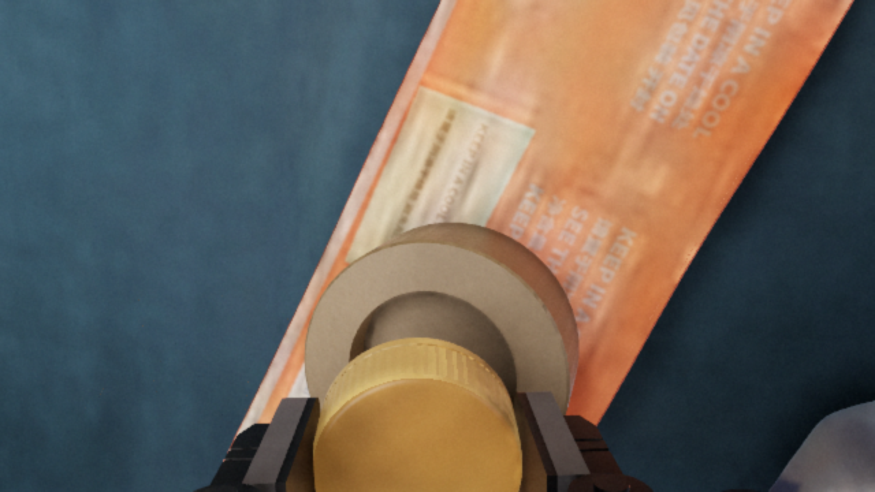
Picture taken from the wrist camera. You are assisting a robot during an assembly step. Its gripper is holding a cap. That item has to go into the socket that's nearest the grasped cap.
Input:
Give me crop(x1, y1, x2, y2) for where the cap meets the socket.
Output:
crop(330, 132, 690, 492)
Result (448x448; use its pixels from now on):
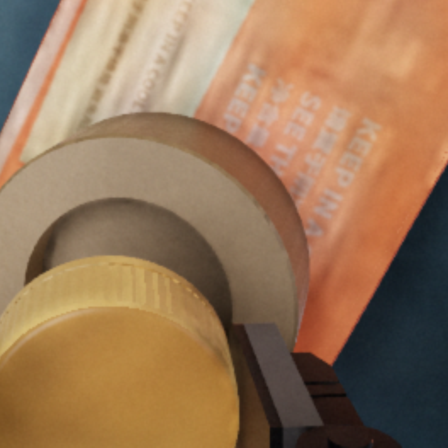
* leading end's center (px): (109, 365)
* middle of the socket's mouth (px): (125, 302)
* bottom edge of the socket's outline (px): (125, 403)
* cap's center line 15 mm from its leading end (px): (109, 417)
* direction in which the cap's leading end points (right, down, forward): [-0.02, -0.29, 0.96]
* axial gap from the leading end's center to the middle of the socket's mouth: 27.9 mm
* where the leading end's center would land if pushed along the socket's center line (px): (150, 306)
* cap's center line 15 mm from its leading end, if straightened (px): (81, 406)
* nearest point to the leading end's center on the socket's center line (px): (80, 361)

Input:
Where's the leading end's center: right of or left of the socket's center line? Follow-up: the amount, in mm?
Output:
right, 5.0 mm

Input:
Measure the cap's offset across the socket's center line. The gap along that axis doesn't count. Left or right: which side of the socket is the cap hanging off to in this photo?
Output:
right

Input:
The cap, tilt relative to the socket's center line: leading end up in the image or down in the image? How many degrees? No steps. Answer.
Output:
up, 5.8 degrees

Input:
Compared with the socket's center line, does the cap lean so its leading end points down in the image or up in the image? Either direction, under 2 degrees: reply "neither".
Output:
up
